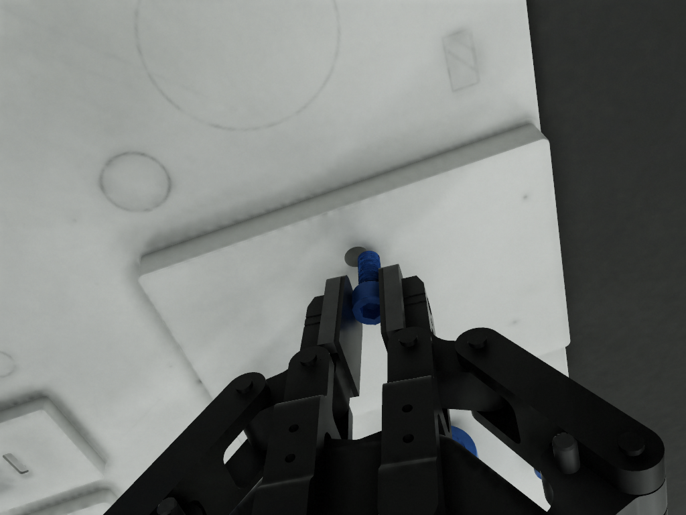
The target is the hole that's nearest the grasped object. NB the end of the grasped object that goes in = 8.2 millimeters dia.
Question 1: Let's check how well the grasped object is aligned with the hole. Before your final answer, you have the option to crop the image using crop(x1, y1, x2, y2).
crop(310, 220, 410, 320)
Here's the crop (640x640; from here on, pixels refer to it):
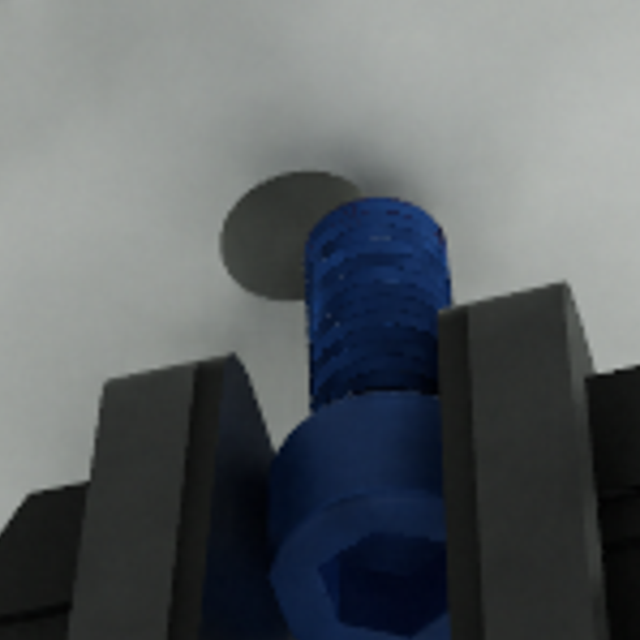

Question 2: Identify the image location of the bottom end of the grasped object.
(374, 248)

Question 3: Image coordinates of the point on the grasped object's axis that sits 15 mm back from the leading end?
(385, 418)

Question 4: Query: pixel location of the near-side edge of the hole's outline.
(279, 177)

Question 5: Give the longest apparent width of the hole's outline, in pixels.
157

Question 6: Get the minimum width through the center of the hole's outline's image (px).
124

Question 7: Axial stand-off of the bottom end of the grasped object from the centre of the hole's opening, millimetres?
2.1 mm

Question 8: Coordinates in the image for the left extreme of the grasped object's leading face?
(304, 264)

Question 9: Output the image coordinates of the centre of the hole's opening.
(298, 237)

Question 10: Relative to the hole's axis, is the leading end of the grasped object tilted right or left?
right

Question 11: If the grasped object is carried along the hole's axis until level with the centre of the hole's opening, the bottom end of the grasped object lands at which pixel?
(367, 227)

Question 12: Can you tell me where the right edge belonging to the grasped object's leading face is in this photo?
(445, 233)
